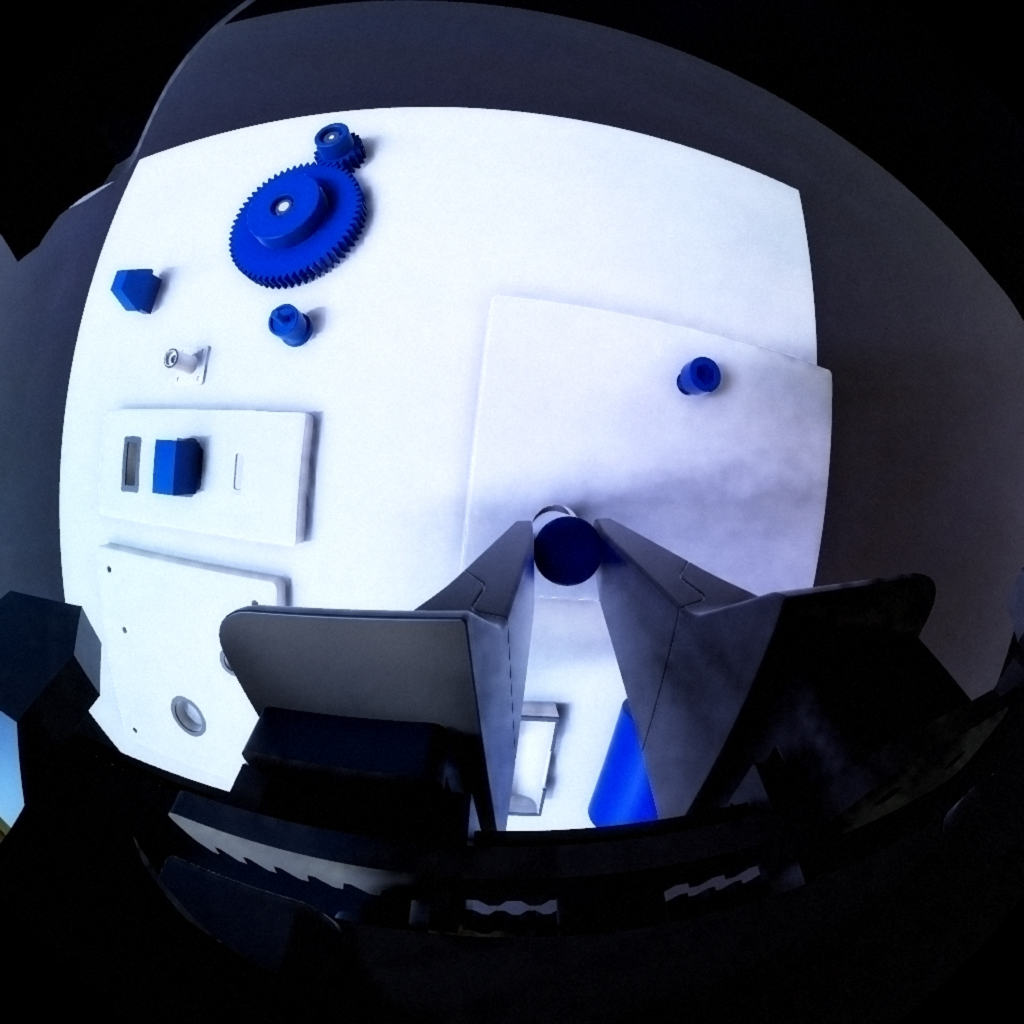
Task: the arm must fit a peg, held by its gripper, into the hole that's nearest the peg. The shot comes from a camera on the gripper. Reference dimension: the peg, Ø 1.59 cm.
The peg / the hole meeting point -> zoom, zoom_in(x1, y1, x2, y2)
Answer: zoom_in(480, 470, 600, 590)
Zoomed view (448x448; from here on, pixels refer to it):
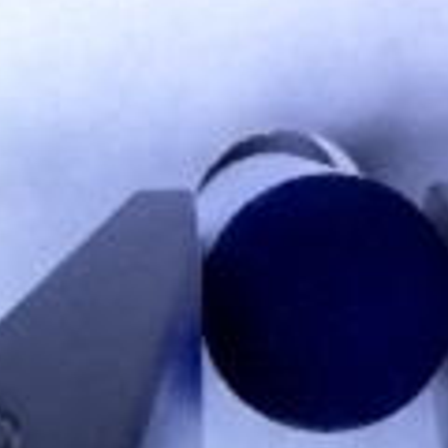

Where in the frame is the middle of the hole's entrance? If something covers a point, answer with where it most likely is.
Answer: (283, 222)

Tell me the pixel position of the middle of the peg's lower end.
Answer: (273, 241)

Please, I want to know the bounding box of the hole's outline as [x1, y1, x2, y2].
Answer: [193, 131, 372, 311]

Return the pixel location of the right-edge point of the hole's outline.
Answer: (373, 221)

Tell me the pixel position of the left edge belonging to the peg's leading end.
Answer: (184, 242)

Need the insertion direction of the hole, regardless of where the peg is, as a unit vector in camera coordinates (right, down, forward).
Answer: [-0.05, -0.08, 1.00]

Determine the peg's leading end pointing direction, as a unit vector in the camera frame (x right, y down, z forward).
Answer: [0.02, -0.03, 1.00]

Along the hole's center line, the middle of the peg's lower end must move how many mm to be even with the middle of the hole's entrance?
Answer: Hard to tell when looking along the axis: roughly 1 to 17 mm. A side view would settle it.

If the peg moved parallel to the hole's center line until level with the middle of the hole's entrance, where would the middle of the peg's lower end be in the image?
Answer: (267, 236)

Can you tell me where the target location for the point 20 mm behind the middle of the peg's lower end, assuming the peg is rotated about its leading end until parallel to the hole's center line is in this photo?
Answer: (310, 275)

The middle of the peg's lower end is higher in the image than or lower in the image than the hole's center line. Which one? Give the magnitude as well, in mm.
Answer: 1.3 mm lower

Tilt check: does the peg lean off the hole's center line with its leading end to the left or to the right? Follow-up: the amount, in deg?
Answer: 4 degrees right

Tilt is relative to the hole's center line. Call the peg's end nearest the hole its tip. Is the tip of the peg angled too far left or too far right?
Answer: Too far right

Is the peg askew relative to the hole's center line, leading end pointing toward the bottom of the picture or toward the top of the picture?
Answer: Down
